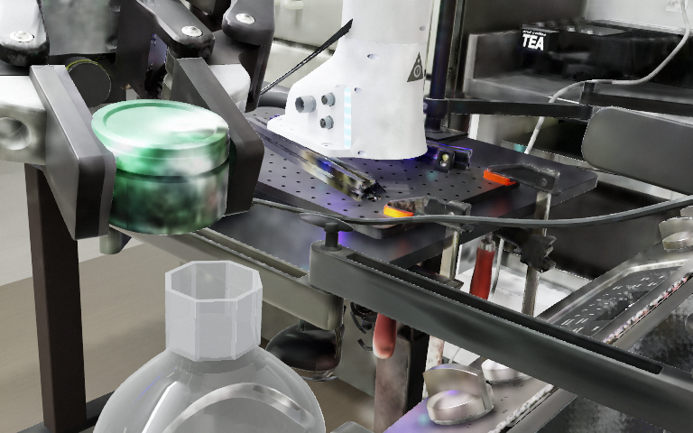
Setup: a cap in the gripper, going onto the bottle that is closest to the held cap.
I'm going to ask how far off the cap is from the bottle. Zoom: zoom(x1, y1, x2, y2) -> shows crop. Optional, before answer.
zoom(0, 30, 360, 390)
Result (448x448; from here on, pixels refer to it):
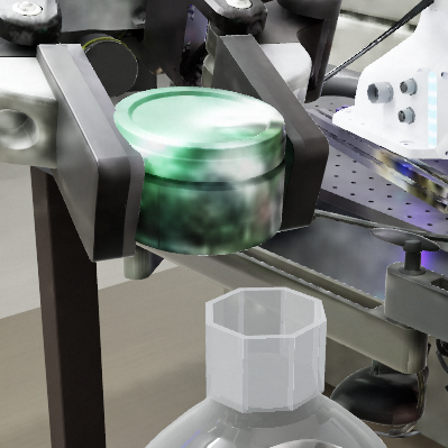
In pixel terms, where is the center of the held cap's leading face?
(197, 215)
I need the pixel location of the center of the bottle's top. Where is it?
(265, 311)
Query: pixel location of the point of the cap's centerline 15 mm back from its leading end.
(200, 140)
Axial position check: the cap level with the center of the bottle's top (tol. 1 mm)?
no
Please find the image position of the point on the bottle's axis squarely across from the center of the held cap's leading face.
(266, 204)
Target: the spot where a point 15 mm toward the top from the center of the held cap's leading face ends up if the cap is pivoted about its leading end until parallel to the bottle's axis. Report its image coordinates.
(196, 137)
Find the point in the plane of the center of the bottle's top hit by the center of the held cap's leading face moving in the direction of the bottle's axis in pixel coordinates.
(199, 326)
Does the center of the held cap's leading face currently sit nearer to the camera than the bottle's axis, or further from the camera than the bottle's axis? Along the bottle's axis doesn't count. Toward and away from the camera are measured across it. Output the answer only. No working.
nearer
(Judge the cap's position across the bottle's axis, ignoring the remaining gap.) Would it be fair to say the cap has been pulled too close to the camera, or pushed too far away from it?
pulled
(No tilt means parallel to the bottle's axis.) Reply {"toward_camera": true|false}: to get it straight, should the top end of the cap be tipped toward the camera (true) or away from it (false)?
{"toward_camera": false}
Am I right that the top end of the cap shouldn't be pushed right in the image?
Yes
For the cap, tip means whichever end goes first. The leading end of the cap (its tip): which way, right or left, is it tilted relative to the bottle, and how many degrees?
Left, 3°
